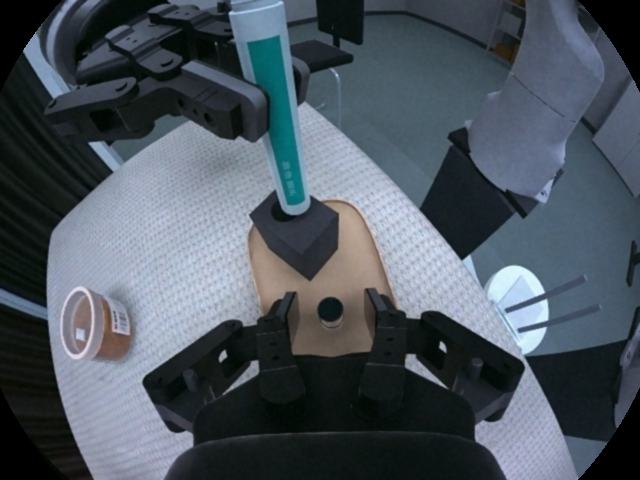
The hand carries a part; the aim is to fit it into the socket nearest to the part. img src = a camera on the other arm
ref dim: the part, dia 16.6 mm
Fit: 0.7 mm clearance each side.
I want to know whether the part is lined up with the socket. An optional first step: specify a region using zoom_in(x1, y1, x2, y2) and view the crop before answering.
zoom_in(210, 100, 380, 270)
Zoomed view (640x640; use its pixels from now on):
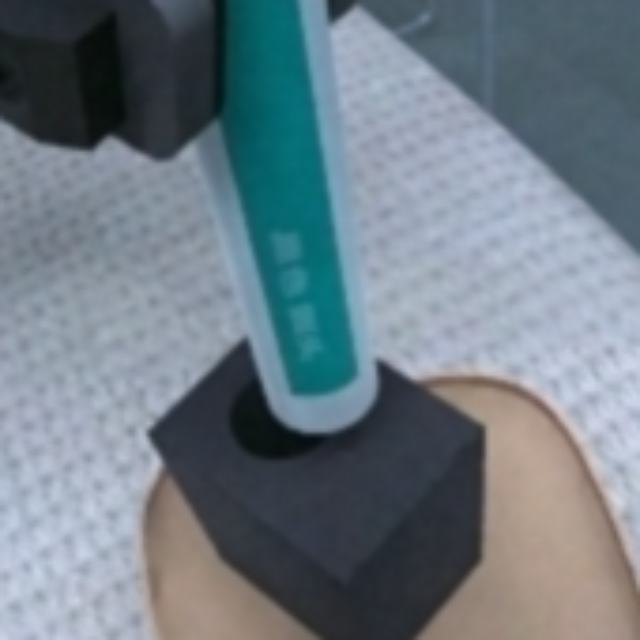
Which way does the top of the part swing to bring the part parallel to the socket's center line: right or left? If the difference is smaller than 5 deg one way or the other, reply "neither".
neither
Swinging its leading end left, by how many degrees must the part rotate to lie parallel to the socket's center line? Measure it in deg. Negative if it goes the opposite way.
-1
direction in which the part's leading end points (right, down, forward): [0.04, 0.44, 0.90]
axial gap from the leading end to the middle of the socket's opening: 12.3 mm
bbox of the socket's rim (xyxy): [229, 368, 337, 460]
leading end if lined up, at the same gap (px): (268, 369)
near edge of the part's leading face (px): (336, 432)
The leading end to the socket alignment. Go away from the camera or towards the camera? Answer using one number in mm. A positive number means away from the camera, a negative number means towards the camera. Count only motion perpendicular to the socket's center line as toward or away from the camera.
+6.3
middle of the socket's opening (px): (282, 412)
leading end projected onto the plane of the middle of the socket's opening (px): (333, 431)
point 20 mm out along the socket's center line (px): (258, 339)
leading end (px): (322, 388)
